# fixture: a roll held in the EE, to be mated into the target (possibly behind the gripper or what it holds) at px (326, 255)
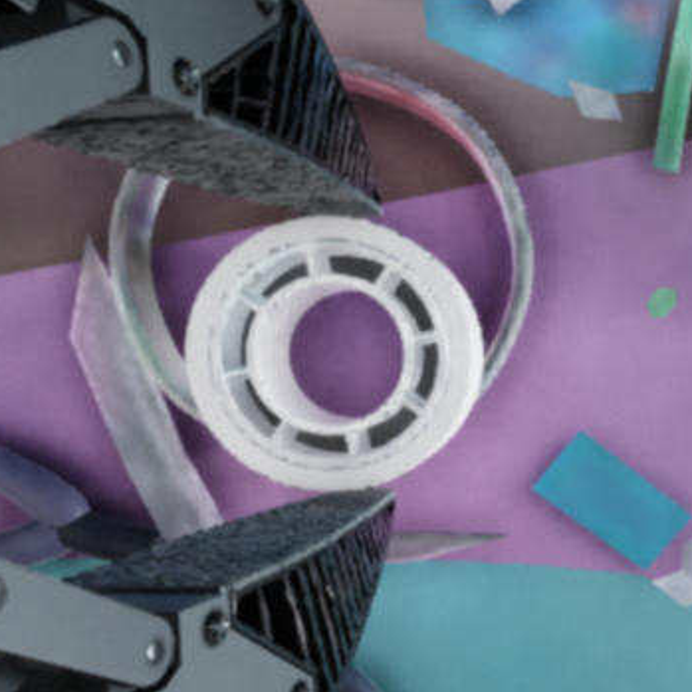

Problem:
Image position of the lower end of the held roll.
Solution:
[356, 354]

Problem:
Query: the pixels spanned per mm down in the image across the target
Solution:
4.7

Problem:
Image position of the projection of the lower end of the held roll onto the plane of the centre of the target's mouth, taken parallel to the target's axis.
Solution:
[363, 354]

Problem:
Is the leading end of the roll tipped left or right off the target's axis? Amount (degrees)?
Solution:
right, 3°

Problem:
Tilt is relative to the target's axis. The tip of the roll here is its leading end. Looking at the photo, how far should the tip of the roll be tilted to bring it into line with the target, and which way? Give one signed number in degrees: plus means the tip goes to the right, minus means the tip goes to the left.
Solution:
-3°

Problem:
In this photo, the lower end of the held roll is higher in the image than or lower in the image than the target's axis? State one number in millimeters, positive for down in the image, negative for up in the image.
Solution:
21.3

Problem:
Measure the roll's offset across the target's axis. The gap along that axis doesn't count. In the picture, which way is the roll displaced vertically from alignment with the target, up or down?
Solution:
Down
